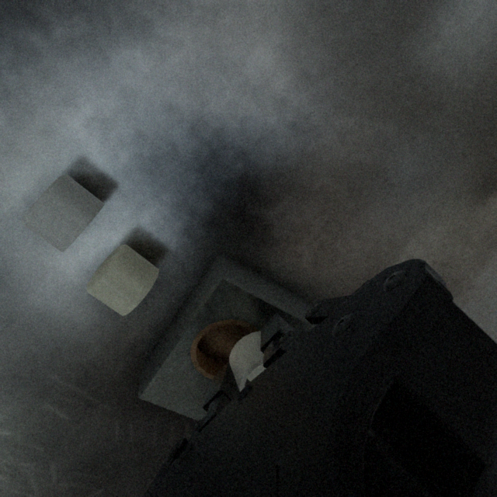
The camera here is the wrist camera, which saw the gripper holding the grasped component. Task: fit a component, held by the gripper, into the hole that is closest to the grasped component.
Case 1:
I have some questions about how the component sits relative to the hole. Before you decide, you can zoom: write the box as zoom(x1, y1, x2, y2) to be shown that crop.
zoom(120, 250, 340, 470)
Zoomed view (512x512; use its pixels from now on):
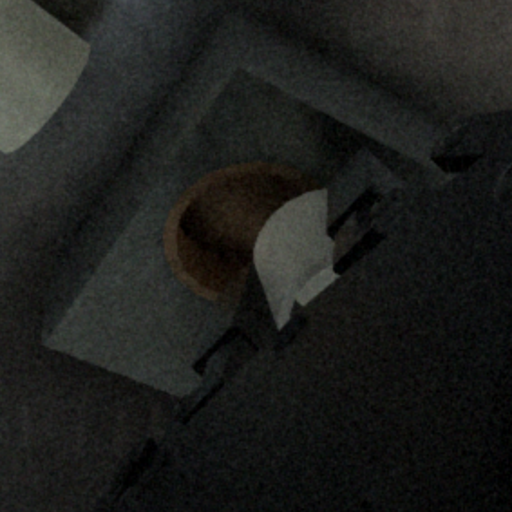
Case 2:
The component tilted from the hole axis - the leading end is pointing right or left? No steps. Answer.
Left
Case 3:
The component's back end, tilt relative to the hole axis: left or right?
Right
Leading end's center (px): [317, 242]
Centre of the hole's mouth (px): [251, 236]
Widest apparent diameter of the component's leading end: 134 px
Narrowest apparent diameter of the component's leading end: 105 px
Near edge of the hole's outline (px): [238, 173]
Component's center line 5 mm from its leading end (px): [327, 264]
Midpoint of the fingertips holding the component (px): [334, 268]
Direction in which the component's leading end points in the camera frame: [-0.27, -0.36, 0.89]
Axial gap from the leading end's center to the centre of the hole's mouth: 3 mm
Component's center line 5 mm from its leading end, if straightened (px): [322, 265]
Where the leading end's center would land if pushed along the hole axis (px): [313, 227]
